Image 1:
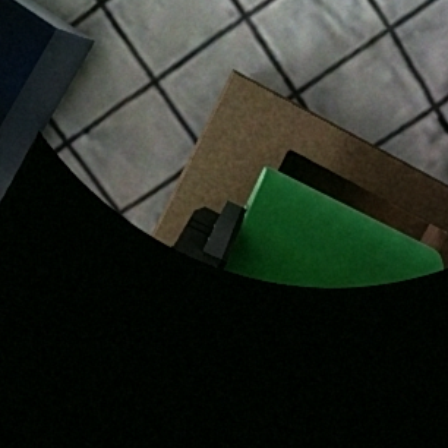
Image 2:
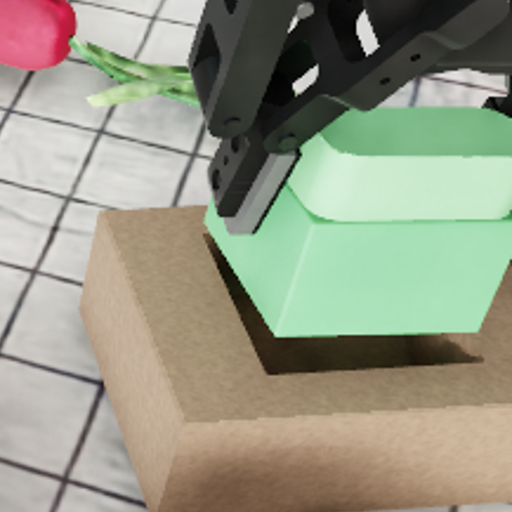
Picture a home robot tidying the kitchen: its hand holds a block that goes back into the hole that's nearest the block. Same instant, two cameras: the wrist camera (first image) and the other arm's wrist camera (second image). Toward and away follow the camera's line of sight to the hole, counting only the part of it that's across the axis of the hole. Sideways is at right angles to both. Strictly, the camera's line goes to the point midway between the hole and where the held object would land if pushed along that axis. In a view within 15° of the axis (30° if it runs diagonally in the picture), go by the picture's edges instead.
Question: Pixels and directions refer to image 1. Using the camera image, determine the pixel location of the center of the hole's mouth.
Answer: (326, 269)
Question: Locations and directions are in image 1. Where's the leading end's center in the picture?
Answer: (305, 283)
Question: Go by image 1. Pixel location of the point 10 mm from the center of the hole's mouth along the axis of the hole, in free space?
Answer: (327, 277)
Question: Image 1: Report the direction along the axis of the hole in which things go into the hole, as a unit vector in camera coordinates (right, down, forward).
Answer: [-0.01, -0.18, 0.98]
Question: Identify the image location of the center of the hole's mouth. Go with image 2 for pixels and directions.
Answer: (337, 294)
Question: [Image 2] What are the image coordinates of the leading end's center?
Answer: (334, 274)
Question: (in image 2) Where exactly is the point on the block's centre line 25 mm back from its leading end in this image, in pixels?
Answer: (360, 203)
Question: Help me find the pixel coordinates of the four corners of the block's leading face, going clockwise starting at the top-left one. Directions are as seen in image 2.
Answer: (202, 221), (388, 219), (479, 332), (274, 337)
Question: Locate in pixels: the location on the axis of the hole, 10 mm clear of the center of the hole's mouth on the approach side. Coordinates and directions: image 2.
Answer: (346, 270)
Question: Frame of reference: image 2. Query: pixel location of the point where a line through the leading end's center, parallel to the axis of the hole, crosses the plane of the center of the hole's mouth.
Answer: (323, 306)
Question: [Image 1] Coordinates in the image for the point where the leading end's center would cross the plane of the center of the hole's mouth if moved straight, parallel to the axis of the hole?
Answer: (305, 273)
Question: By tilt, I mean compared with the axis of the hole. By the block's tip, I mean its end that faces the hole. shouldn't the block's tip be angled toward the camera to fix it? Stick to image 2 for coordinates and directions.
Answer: no
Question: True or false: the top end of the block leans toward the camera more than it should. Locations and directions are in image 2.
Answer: False
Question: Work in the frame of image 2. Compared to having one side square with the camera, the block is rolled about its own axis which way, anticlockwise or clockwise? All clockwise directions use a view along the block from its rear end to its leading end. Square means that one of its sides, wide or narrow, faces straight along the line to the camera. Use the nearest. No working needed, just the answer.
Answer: Anticlockwise
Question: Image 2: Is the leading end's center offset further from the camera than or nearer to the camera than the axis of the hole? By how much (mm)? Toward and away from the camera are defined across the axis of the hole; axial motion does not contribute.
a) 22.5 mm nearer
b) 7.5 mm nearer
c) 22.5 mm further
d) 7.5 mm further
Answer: b
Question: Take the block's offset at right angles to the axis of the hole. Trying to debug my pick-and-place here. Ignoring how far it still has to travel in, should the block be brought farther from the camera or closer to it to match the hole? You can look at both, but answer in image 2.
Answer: Farther
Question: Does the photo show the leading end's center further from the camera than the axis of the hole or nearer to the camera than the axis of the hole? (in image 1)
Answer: Further
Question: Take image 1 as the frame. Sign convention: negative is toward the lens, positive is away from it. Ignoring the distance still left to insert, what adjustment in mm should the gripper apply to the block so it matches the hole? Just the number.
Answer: -1.0
